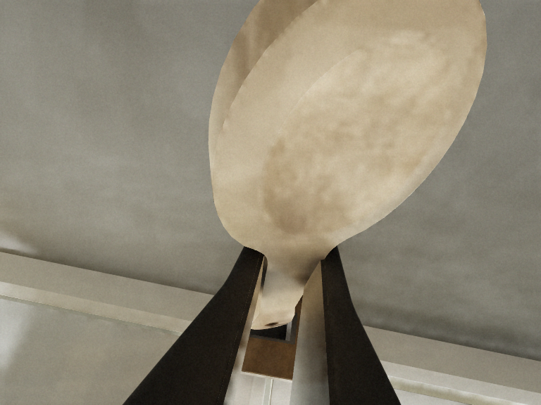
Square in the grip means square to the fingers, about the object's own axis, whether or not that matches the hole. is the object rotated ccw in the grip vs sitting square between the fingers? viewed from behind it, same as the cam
yes
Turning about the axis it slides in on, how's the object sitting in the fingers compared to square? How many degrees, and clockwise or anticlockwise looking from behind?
20 degrees anticlockwise
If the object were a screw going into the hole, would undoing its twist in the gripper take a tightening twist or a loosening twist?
It would take a tightening twist of 20 degrees.
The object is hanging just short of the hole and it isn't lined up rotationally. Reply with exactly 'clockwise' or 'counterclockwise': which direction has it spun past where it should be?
counterclockwise
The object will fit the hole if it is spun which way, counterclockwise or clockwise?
clockwise
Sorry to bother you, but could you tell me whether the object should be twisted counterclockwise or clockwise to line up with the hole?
Clockwise
